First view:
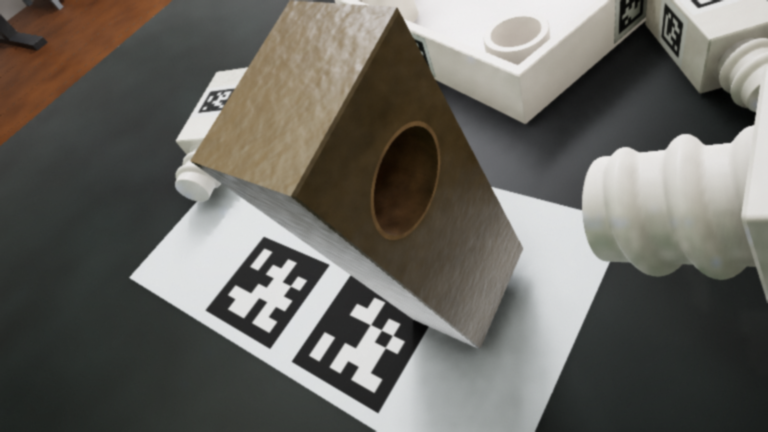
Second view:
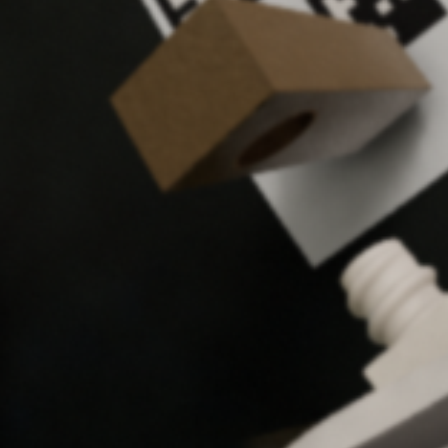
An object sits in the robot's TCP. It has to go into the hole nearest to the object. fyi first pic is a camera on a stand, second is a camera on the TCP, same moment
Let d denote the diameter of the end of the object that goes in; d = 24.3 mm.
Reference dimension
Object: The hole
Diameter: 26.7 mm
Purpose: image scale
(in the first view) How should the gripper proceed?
Swing the object's tail end 16 degrees toward the bottom of the picture and 13 degrees away from the viewer, pivoting on its leading end. Shift the object 5.0 mm toward the bottom of the picture and 1.7 mm away from the viewer. Then guide it straight in.
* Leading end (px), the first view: [604, 209]
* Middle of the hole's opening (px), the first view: [408, 181]
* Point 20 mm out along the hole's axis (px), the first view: [483, 203]
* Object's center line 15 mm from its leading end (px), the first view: [693, 205]
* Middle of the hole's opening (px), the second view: [276, 140]
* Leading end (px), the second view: [370, 263]
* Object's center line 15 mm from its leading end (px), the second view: [403, 304]
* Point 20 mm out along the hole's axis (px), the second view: [314, 197]
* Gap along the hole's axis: 44.4 mm
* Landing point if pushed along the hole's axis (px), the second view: [279, 132]
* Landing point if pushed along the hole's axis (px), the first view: [410, 160]

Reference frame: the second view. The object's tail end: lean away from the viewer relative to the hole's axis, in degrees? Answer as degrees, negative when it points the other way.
-20

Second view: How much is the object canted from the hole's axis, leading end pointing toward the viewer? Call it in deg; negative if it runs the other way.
-20

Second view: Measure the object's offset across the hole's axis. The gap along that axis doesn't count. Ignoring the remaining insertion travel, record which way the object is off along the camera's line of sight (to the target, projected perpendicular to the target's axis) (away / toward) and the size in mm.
Toward, 4.9 mm

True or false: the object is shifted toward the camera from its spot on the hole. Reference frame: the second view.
True

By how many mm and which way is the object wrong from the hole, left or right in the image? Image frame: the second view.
2.1 mm right

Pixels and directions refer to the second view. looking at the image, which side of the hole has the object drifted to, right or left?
right
